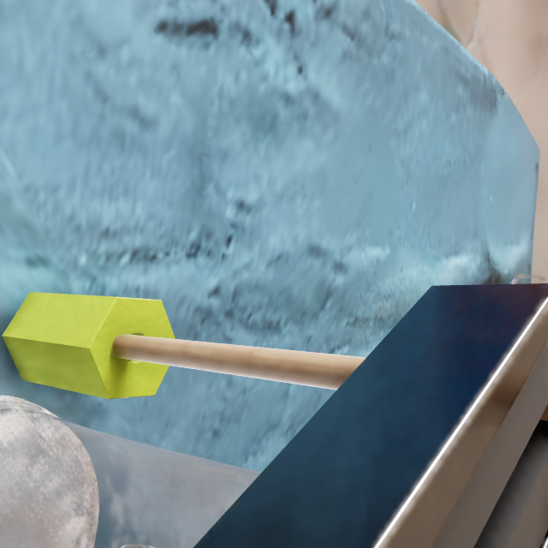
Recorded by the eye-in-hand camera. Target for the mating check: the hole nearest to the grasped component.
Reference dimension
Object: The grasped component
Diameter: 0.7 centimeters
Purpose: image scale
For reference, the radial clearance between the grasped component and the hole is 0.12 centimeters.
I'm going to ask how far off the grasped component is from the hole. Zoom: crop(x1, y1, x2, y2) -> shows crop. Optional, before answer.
crop(60, 270, 200, 410)
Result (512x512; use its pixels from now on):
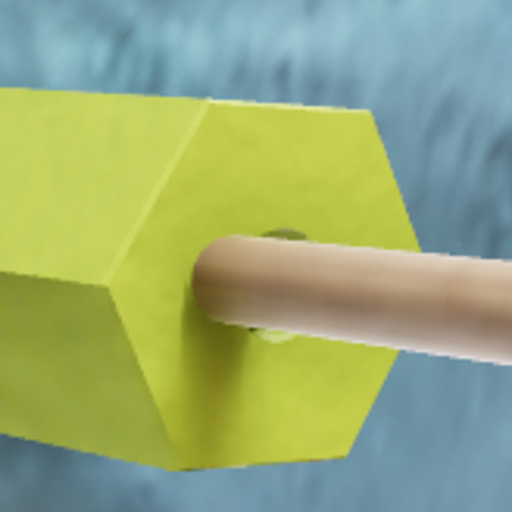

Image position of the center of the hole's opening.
(280, 284)

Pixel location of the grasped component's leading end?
(226, 278)

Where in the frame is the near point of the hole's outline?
(234, 278)

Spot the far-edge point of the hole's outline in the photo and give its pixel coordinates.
(324, 290)

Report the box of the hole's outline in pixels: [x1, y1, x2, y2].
[234, 227, 325, 342]

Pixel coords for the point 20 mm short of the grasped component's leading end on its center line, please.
(362, 295)

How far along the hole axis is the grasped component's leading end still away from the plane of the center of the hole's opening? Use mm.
1 mm

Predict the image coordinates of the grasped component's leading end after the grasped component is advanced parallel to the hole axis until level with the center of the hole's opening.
(220, 277)

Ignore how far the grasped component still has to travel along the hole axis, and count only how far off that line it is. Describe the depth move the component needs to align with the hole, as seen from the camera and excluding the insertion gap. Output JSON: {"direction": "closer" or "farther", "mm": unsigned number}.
{"direction": "farther", "mm": 6}

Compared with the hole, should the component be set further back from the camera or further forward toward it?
Further back

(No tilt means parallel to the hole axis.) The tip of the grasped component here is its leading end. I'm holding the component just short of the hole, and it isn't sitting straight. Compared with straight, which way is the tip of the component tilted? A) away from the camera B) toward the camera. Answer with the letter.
A

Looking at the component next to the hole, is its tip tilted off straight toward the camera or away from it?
Its tip is tilted off away from the camera.

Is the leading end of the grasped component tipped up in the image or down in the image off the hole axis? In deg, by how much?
0 degrees
